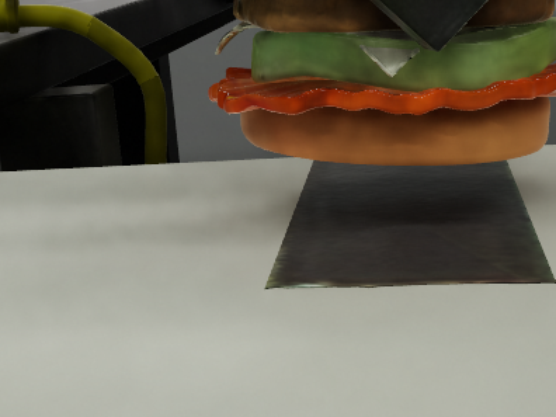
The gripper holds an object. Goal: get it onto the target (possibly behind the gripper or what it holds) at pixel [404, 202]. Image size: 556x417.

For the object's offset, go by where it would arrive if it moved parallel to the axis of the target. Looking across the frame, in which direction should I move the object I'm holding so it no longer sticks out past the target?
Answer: To the right.

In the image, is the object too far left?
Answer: Yes

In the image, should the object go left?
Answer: No

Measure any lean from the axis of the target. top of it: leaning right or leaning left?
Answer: right

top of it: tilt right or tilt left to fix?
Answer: left

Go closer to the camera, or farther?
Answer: Closer.

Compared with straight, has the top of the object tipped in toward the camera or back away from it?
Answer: It has tipped 2 degrees back away from the camera.
